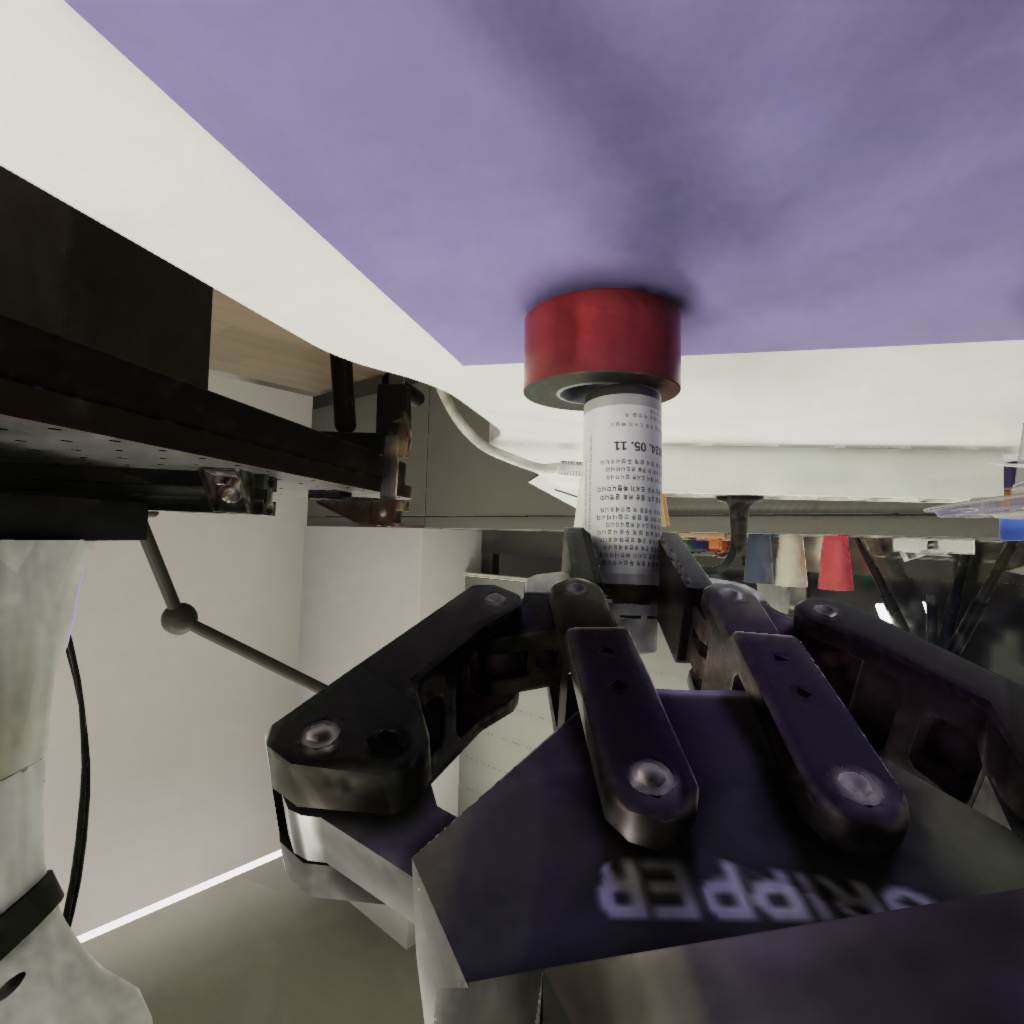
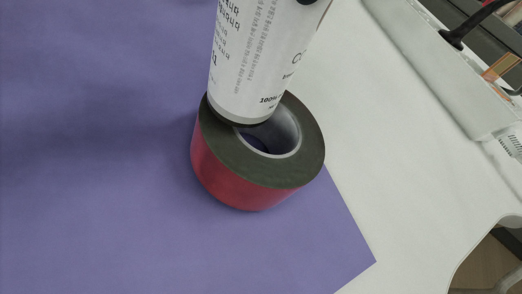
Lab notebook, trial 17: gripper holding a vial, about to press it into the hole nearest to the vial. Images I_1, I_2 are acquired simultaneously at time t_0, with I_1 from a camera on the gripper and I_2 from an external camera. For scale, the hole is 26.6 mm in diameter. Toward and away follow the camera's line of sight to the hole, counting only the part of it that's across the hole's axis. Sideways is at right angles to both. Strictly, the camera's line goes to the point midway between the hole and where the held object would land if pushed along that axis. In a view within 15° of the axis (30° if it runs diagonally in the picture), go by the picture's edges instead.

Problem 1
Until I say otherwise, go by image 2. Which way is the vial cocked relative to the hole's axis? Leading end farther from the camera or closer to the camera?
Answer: farther
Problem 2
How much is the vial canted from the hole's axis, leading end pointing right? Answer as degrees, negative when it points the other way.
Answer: 5
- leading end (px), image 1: (622, 395)
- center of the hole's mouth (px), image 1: (600, 394)
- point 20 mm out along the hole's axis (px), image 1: (599, 454)
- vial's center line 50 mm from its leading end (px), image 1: (620, 554)
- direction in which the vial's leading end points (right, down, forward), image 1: [0.04, -0.99, 0.14]
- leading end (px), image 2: (240, 103)
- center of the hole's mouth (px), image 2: (268, 123)
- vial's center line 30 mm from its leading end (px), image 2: (266, 21)
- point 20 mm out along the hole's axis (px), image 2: (295, 85)
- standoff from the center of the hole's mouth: 3.1 mm
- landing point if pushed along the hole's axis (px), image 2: (237, 108)
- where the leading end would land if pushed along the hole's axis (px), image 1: (622, 385)
